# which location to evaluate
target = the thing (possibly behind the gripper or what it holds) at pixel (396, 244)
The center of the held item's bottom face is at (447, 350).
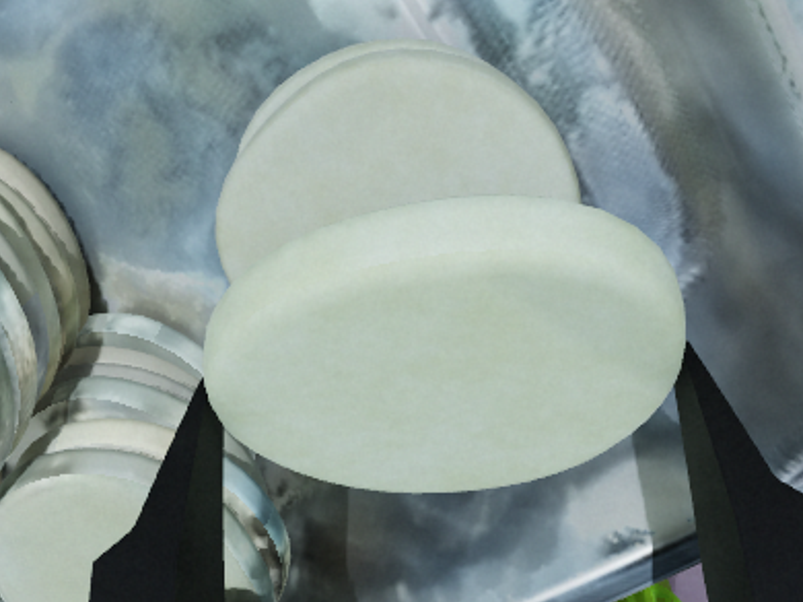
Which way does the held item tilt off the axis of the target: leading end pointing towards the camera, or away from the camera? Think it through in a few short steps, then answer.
If it were straight, the held item would be seen about 31° from end-on
It's seen about 59° from end-on
Its tail end leans 59 - 31 = 28° away from the camera, so its leading end points towards the camera
Answer: towards

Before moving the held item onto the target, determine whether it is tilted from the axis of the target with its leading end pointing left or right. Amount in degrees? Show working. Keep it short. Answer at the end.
Leading end at (447, 350)
10 mm back along its center line: (451, 407)
If it were straight, that would be at (448, 385)
The difference has a component of 4.9 px right
At about 6.77 px/mm, that's 4.9 / 6.77 = 0.7 mm
Its tail end leans asin(0.7 / 10) = 4° that way, so its leading end points left
Answer: left, 4°

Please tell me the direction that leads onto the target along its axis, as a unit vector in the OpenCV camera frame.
[-0.09, -0.53, 0.85]

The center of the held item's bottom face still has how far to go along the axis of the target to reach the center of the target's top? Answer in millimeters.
41.1 mm

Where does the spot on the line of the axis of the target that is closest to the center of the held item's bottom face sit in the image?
(383, 350)

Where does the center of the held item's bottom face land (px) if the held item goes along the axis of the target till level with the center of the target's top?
(445, 244)

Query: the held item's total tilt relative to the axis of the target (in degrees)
28°
